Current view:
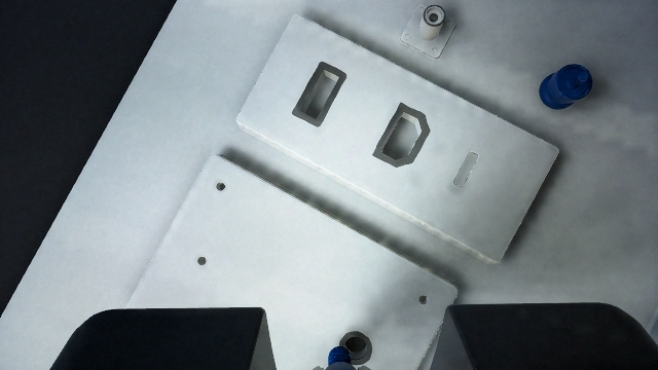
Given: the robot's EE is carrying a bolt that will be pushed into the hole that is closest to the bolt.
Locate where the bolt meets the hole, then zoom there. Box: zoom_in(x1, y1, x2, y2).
zoom_in(290, 260, 400, 370)
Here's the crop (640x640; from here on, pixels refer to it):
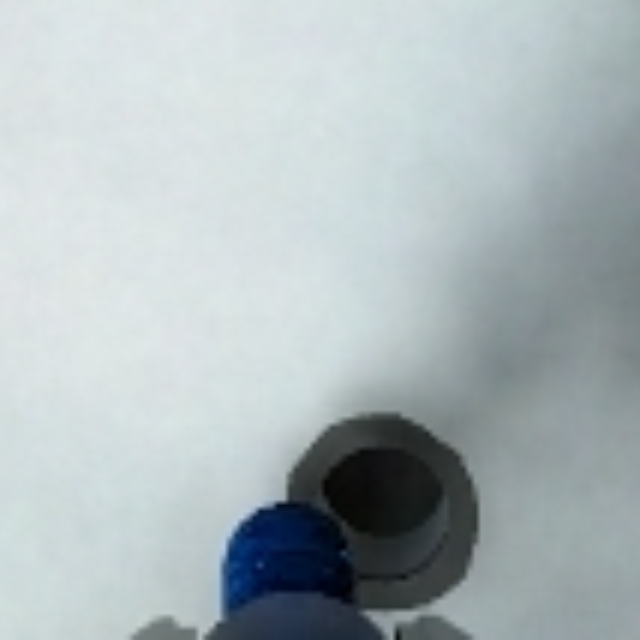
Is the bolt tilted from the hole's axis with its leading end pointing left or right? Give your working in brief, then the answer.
Leading end at (288, 562)
10 mm back along its center line: (291, 626)
If it were straight, that would be at (280, 613)
The difference has a component of 12.0 px right
At about 16.53 px/mm, that's 12.0 / 16.53 = 0.7 mm
Its tail end leans asin(0.7 / 10) = 4° that way, so its leading end points left
Final answer: Left
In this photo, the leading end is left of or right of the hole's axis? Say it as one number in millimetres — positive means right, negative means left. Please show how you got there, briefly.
Leading end at (288, 562), hole at (381, 514)
Gap along the axis ≈ 4.2 mm
Pushed straight in, it lands at (291, 541)
Its miss has a component of 87.7 px left
Scale that way ≈ 15.25 px/mm
Offset = 87.7 / 15.25 = 5.8 mm
Final answer: -5.8
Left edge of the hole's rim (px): (314, 506)
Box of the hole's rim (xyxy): [314, 445, 449, 582]
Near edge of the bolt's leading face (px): (294, 498)
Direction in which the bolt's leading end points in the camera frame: [0.00, -0.03, 1.00]
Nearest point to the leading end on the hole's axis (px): (380, 533)
